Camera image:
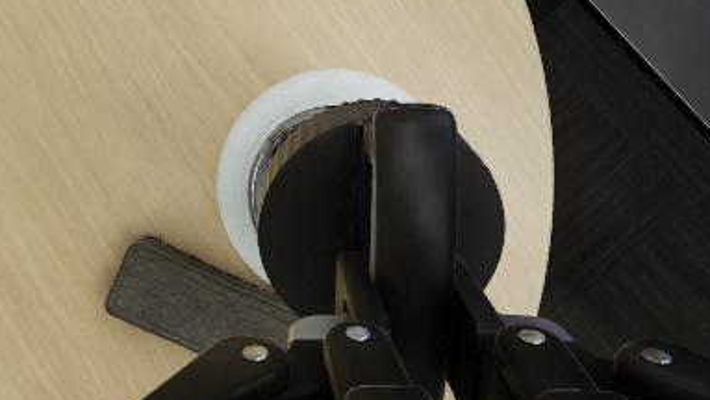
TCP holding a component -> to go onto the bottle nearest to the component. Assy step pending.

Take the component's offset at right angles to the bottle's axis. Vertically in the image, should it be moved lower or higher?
Higher

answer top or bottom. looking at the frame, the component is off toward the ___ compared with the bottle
bottom

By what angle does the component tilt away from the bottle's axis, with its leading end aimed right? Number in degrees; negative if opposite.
-4.5

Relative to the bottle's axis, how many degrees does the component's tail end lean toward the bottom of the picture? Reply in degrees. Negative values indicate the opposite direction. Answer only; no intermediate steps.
17.8

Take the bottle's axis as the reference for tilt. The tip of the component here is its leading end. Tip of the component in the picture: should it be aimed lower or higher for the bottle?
lower

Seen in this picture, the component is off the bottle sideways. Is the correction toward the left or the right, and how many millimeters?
Toward the left, 10.6 mm

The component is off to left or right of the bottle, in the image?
Right

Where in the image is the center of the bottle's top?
[334, 195]

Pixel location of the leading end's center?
[370, 205]

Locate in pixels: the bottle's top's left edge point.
[248, 194]

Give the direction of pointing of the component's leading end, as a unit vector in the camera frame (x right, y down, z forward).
[0.02, -0.27, 0.96]

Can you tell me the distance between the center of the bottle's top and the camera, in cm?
22.9 cm

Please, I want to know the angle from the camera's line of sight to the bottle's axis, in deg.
5.5

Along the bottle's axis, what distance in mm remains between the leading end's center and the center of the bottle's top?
Unclear from nearly end-on: about 9 to 33 mm. A look from the side would help.

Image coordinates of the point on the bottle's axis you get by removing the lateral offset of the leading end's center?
[335, 200]

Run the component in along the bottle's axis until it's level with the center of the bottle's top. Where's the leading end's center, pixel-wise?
[367, 199]

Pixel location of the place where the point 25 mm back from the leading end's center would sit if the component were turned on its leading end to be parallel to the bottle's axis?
[376, 215]
